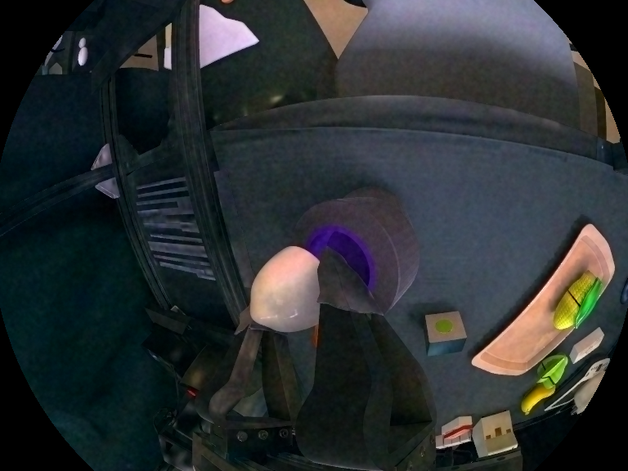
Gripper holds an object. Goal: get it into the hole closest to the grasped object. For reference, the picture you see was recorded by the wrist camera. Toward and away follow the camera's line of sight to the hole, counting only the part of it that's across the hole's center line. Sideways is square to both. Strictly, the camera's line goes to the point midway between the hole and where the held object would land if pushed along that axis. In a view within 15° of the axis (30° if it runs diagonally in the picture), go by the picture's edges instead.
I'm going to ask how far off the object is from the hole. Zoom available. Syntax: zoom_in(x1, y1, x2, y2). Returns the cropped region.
zoom_in(200, 190, 420, 410)
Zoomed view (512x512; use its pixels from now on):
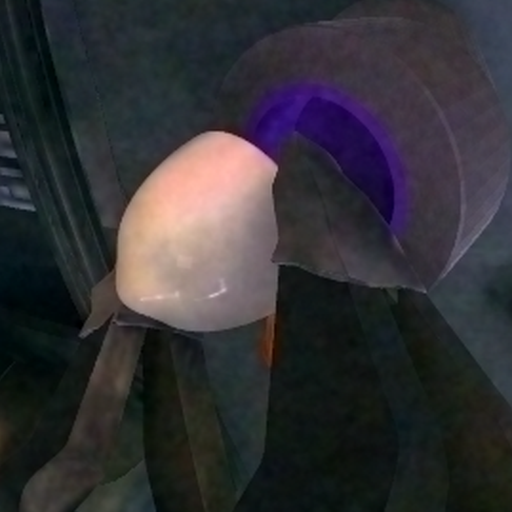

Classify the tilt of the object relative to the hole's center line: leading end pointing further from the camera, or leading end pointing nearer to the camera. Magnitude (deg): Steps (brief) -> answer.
If it were straight, the object would be seen about 49° from end-on
It's seen about 58° from end-on
Its back end leans 58 - 49 = 9° further from the camera, so its leading end points nearer to the camera
=> Nearer, 9°

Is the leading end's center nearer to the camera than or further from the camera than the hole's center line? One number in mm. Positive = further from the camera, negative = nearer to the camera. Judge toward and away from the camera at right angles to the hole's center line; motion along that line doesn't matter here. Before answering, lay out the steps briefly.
Leading end at (247, 216), hole at (315, 182)
Gap along the axis ≈ 18.3 mm
Pushed straight in, it lands at (301, 189)
Its miss has a component of 15.1 px further from the camera
Scale that way ≈ 3.26 px/mm
Offset = 15.1 / 3.26 = 4.6 mm
=> 4.6
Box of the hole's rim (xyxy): [250, 95, 394, 264]
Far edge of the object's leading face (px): (207, 234)
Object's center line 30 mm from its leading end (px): (129, 291)
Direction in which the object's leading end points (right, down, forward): [0.69, -0.34, 0.64]
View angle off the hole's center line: 41°
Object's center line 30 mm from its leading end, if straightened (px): (128, 272)
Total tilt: 10°
